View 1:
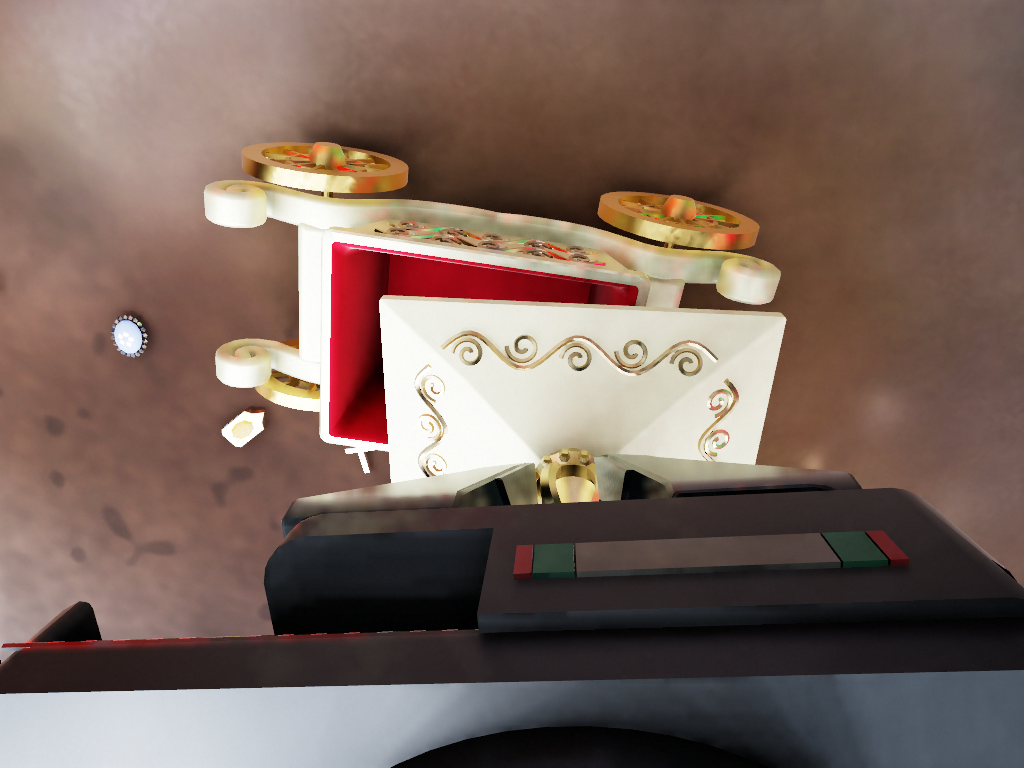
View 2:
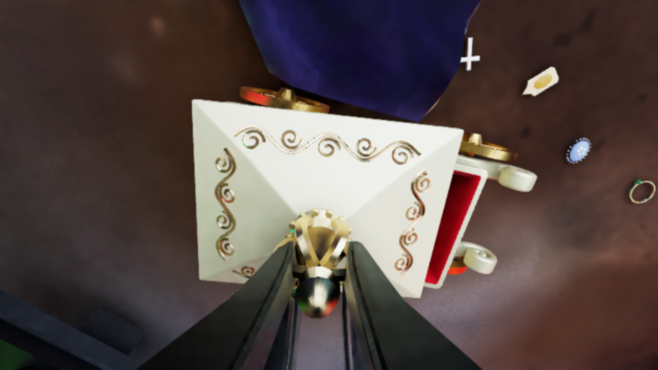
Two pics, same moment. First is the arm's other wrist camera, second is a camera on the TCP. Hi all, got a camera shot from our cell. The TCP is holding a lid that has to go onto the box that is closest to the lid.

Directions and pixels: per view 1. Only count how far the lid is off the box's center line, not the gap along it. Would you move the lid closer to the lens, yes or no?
Yes

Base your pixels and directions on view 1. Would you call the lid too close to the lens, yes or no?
No

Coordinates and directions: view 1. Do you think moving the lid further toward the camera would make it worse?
No

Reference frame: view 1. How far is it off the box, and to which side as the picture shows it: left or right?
28.5 mm to the right

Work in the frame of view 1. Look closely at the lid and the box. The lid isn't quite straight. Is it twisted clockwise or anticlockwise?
anticlockwise

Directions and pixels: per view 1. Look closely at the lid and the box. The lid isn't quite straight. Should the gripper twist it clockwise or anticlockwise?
clockwise

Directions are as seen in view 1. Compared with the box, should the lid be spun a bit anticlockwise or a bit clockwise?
clockwise
